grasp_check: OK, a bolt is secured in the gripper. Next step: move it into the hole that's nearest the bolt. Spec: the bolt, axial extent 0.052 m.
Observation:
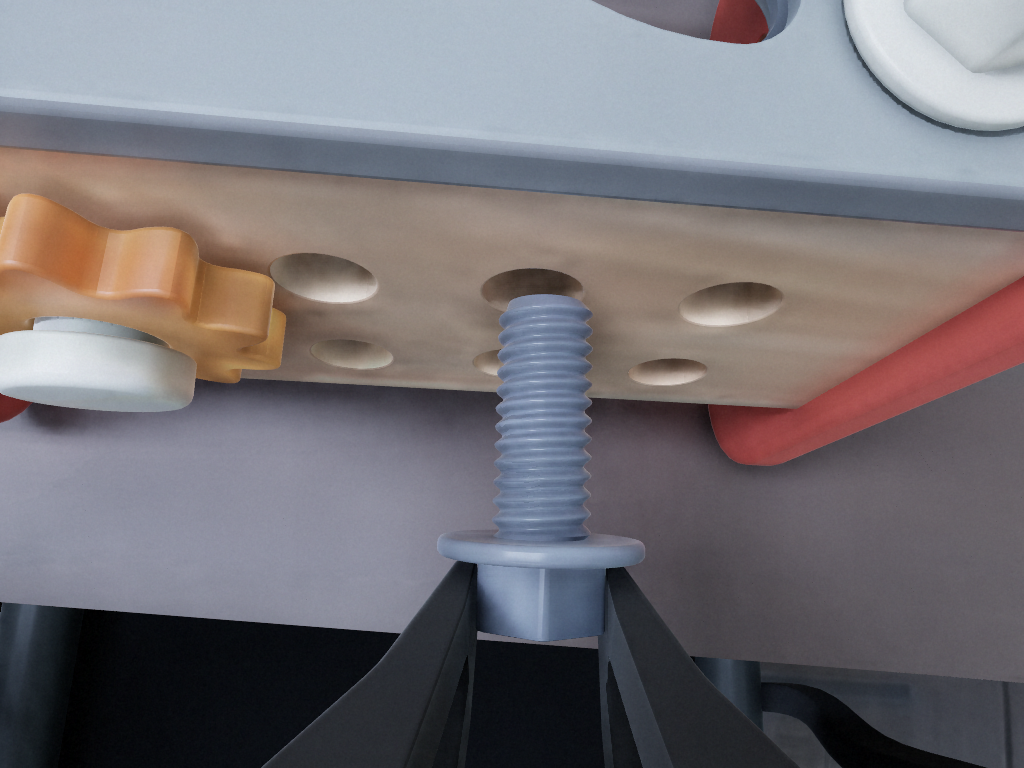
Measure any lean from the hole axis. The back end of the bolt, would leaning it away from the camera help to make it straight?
No
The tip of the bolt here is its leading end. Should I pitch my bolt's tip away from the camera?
Yes.
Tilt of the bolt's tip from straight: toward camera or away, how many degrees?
Toward, 10.7°
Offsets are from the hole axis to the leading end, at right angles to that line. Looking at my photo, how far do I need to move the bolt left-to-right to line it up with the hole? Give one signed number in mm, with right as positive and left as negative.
-2.8 mm
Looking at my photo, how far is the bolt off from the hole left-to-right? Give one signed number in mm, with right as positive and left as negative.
+2.8 mm
